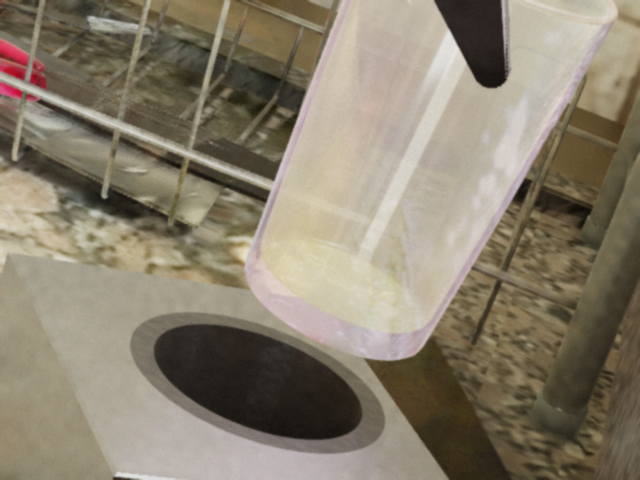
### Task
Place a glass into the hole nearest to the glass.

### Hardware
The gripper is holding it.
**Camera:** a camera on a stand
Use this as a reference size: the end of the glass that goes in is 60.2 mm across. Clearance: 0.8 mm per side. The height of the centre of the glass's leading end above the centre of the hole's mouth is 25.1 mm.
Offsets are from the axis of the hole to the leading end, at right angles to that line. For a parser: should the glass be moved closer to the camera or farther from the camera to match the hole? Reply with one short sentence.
It should be moved closer to the camera.
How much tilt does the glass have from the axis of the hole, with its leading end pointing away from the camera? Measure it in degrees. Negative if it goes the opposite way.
0
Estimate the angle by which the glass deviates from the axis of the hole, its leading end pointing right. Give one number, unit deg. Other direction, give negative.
-4
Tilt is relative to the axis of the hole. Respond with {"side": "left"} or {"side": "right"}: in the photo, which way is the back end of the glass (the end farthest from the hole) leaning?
{"side": "right"}
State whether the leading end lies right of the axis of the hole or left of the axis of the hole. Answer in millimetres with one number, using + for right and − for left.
12.2
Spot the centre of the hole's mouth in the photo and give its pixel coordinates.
[258, 379]
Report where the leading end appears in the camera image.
[331, 308]
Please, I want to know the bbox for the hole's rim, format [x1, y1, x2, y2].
[154, 324, 361, 439]
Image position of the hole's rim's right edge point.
[361, 418]
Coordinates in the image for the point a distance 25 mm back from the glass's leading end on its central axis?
[368, 233]
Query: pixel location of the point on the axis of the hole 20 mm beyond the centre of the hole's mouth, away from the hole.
[281, 318]
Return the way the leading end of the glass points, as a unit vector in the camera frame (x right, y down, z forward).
[-0.40, 0.85, 0.36]
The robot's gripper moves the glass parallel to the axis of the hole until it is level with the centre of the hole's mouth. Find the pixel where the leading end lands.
[302, 384]
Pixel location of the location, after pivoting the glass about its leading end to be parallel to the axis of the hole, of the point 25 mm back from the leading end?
[361, 230]
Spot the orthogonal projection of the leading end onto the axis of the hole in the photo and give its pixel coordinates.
[287, 302]
